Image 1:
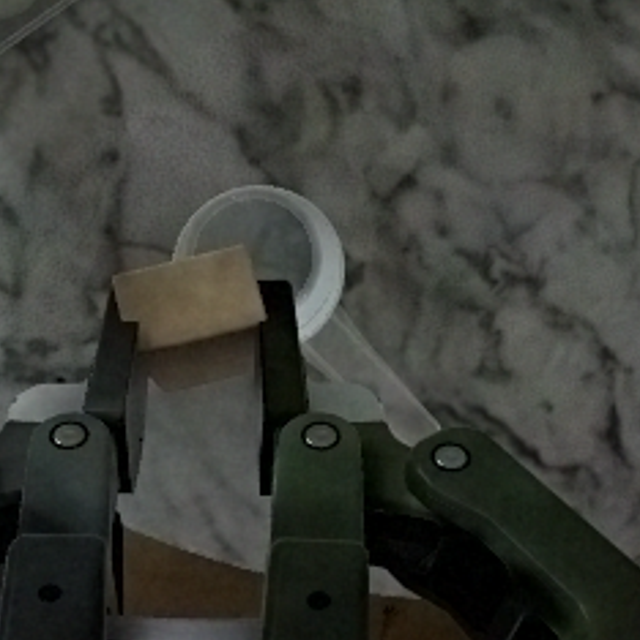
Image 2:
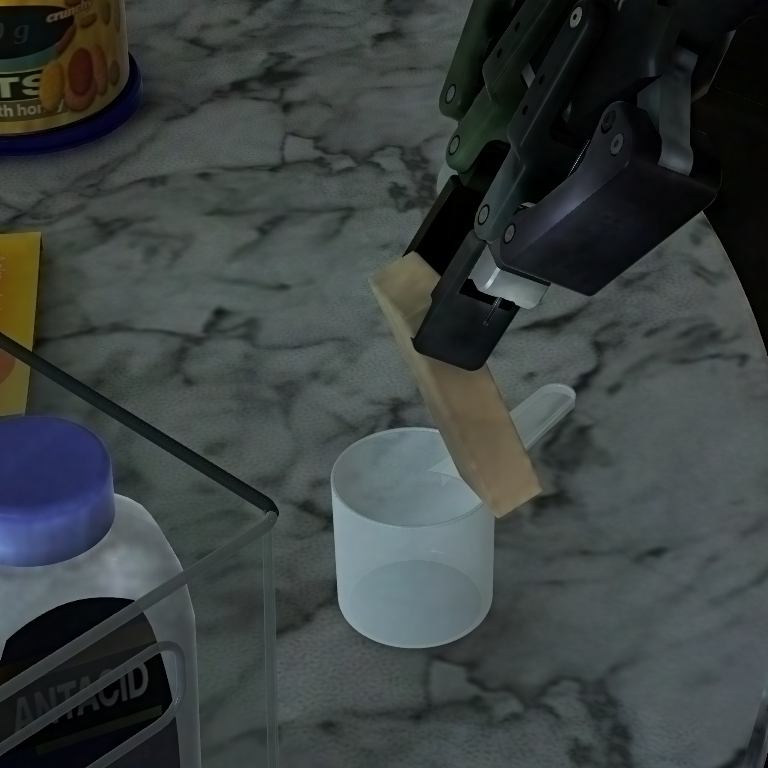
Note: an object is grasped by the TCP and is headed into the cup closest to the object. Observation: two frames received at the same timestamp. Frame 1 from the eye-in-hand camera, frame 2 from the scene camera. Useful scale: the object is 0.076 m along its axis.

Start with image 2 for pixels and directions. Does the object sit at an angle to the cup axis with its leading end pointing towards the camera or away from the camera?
Away
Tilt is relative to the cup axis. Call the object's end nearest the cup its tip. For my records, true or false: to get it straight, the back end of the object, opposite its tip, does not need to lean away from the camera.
False
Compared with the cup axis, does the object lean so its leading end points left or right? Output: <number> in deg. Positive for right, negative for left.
19
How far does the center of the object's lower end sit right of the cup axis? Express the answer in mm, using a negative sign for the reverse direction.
25
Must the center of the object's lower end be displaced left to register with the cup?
Yes
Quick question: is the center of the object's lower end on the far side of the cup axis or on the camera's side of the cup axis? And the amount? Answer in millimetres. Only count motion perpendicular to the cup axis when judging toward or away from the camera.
10 mm to the camera's side
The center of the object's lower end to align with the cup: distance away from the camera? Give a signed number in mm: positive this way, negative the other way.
10
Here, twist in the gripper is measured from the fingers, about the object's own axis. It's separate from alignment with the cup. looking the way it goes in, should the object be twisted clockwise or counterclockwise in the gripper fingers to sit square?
clockwise
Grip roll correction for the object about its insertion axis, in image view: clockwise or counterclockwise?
clockwise
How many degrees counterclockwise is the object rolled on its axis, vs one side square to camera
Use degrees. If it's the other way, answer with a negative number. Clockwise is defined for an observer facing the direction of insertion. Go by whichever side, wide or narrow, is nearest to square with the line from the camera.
11
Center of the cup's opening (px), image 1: (258, 271)
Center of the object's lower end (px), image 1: (202, 356)
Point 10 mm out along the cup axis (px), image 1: (260, 275)
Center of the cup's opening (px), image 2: (413, 476)
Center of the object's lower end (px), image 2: (501, 484)
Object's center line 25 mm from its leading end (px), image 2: (472, 420)
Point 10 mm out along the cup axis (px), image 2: (412, 447)
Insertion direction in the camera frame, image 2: [0.02, 0.81, 0.59]
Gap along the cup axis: 5 mm
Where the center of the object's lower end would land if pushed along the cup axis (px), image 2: (501, 497)
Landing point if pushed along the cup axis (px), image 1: (203, 352)
